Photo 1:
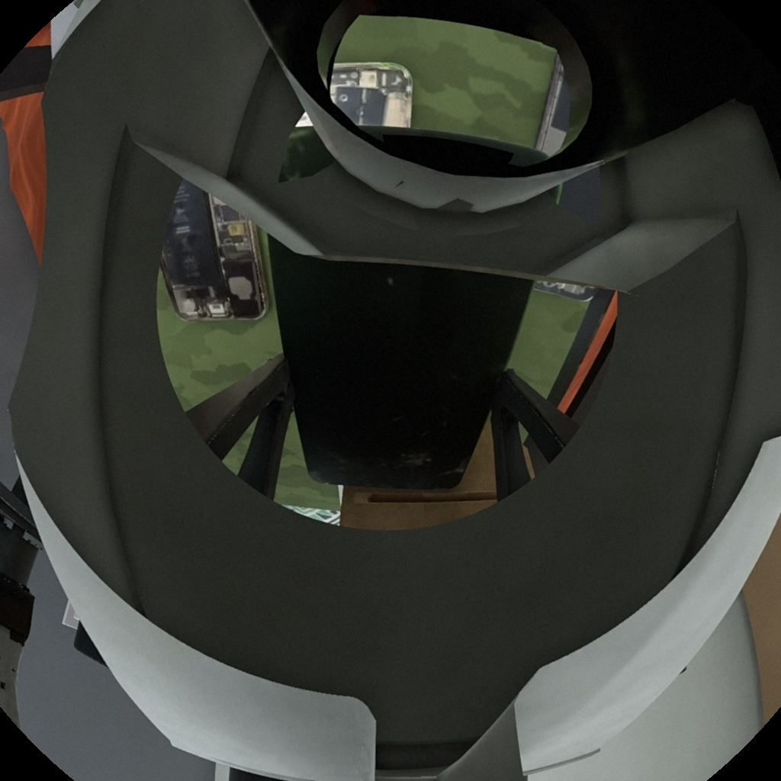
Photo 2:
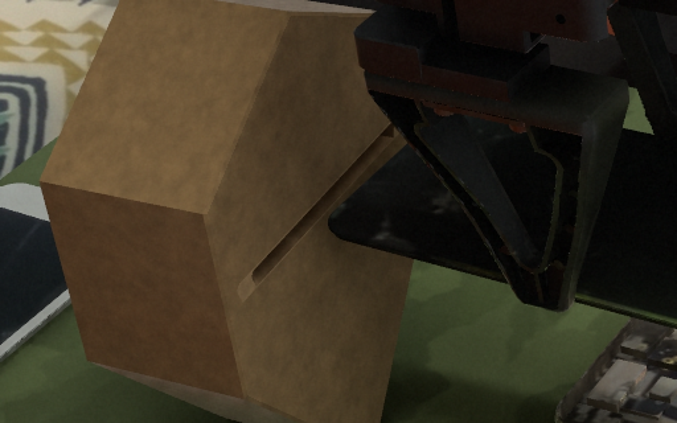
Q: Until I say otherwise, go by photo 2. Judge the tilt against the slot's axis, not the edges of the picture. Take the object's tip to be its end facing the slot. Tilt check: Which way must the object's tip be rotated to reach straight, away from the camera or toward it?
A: The tip must be rotated 4° toward the camera.
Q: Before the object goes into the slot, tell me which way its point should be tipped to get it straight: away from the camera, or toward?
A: Toward
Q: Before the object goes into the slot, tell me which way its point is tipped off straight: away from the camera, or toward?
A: Away
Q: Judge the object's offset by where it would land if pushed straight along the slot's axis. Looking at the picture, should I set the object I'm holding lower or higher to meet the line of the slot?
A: lower
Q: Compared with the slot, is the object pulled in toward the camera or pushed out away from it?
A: Pushed out
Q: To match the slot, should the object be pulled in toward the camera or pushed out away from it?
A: Pulled in
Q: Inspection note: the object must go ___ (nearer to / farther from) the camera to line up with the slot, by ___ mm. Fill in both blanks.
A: Nearer to, 26.9 mm
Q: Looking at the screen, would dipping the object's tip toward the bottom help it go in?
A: Yes
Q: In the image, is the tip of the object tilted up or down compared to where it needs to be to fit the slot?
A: up
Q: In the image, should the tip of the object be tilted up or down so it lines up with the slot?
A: down
